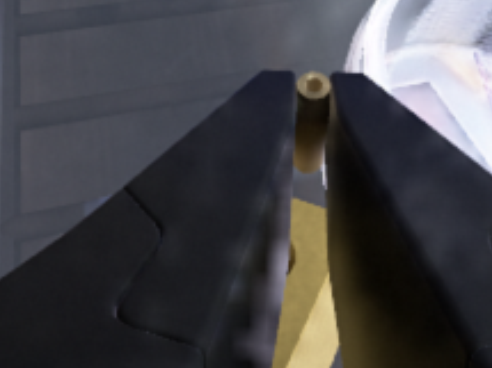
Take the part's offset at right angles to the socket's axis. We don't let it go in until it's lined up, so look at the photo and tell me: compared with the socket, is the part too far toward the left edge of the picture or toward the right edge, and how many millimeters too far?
Toward the right edge, 5.1 mm
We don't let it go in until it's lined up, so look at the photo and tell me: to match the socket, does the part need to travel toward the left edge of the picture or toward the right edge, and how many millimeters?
Toward the left edge, 5.1 mm
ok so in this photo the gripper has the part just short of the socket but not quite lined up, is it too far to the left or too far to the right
too far to the right
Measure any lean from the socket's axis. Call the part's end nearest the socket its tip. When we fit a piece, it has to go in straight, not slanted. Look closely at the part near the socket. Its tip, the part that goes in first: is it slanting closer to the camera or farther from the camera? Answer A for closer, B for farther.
B
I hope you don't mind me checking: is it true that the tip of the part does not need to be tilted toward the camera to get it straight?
No
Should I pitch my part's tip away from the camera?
No.
